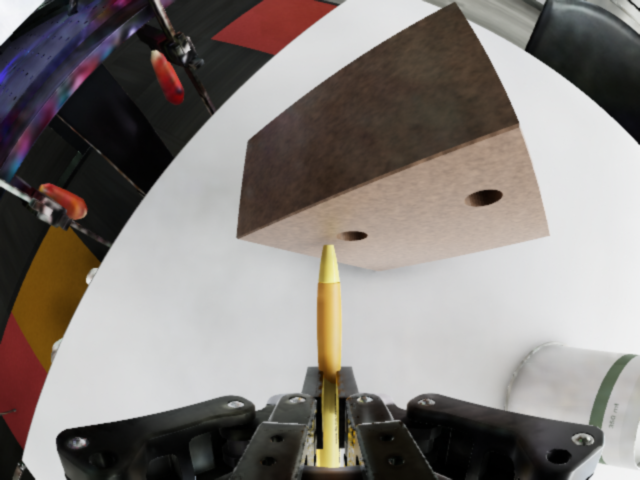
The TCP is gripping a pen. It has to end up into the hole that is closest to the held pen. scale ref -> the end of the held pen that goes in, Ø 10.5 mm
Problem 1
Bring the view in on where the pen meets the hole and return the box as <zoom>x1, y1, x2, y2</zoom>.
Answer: <zoom>260, 190, 380, 310</zoom>
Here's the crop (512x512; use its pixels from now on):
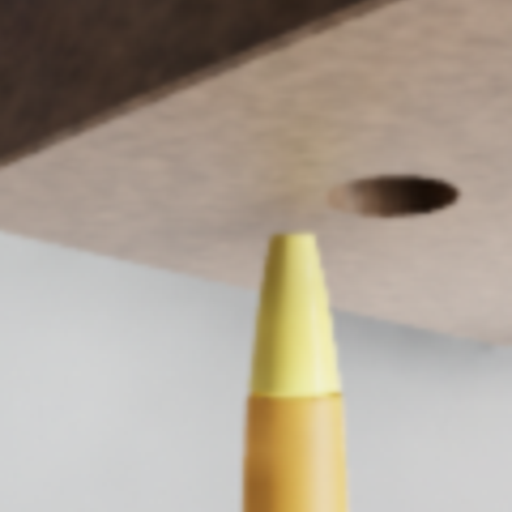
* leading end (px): (292, 234)
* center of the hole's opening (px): (391, 197)
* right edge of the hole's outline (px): (459, 196)
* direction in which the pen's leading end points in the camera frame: [-0.01, -1.00, 0.05]
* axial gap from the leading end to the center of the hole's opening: 2.3 mm
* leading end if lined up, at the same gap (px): (392, 220)
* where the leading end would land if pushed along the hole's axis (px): (292, 211)

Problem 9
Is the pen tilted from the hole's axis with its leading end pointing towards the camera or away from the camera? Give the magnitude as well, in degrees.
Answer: towards, 14°

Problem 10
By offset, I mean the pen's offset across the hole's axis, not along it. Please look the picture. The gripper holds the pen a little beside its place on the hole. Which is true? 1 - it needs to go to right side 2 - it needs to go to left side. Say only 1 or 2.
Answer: 1

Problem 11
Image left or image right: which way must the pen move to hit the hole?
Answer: Image right

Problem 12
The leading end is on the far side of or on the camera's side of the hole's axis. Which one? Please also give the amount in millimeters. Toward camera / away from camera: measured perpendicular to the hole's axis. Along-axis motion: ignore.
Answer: far side, 3.8 mm

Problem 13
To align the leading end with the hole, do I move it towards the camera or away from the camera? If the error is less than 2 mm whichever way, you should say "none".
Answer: towards
